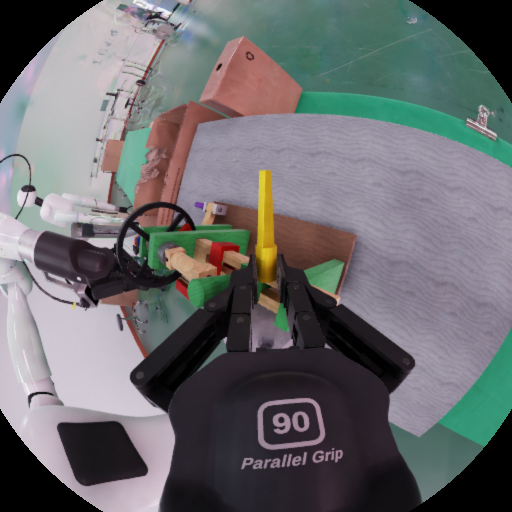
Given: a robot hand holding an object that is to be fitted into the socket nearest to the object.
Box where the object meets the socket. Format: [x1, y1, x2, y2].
[140, 200, 340, 400]
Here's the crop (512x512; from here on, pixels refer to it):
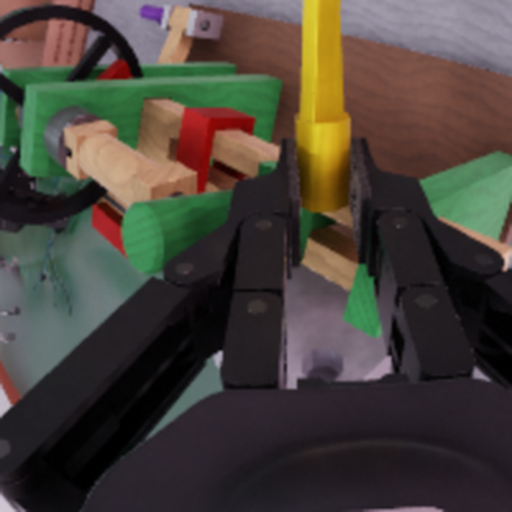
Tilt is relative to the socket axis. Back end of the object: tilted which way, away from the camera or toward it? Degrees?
Away from the camera, 11°
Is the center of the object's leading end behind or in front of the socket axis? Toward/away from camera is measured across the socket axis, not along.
Behind
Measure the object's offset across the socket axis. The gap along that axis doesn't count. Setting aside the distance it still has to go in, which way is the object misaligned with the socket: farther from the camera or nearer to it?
Farther
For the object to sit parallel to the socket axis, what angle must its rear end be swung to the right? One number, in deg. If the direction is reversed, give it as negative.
0
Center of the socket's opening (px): (322, 365)
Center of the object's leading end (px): (322, 201)
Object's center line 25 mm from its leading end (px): (322, 125)
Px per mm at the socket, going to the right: 2.4
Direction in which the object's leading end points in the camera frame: [0.02, 0.95, 0.32]
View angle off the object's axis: 65°
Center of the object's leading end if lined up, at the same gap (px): (322, 207)
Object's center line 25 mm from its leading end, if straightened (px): (322, 131)
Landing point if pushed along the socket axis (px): (322, 358)
